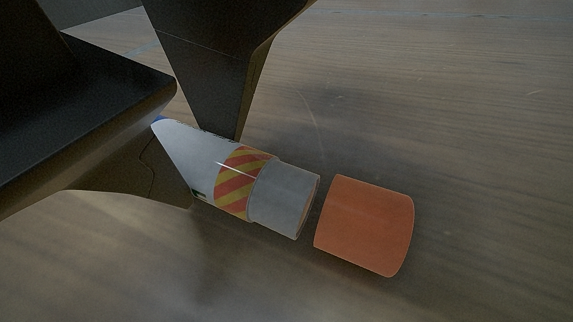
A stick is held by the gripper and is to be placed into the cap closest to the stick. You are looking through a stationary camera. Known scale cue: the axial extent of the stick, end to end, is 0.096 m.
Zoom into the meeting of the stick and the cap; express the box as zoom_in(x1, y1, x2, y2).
zoom_in(130, 60, 360, 290)
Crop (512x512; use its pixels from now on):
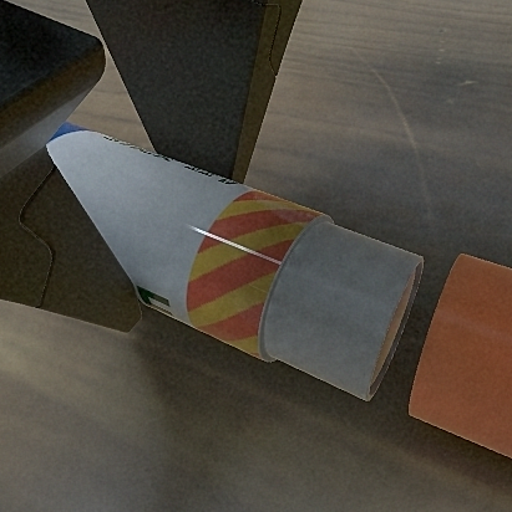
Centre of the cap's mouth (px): [437, 332]
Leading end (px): [397, 327]
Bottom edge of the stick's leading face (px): [369, 401]
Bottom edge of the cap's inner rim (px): [412, 409]
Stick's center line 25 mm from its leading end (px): [265, 273]
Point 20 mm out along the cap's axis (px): [329, 293]
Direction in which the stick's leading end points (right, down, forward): [0.91, 0.33, -0.27]
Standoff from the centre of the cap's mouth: 5.9 mm
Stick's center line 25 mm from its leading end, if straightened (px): [267, 279]
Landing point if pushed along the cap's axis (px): [432, 340]
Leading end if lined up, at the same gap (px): [403, 320]
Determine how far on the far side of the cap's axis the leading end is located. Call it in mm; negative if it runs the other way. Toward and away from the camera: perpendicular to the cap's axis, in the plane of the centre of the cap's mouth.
-3.0
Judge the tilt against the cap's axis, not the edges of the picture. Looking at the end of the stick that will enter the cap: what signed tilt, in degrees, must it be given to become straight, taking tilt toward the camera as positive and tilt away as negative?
4°
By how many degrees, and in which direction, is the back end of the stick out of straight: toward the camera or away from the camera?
4°, toward the camera
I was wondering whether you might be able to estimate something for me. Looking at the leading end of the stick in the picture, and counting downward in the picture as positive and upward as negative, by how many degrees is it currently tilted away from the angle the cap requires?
+2°
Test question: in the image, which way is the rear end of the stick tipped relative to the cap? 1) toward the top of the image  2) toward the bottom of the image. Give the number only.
1
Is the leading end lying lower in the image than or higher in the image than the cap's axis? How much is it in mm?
Lower, 1.5 mm
